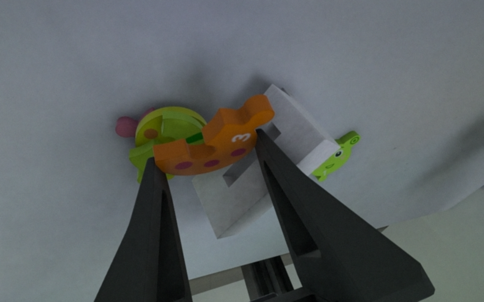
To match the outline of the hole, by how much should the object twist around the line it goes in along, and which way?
Anticlockwise, 14°.
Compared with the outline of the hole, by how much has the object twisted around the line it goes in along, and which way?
Clockwise, 14°.
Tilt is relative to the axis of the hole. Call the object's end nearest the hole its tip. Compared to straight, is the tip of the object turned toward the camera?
No
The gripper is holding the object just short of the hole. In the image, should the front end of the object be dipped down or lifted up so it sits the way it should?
up
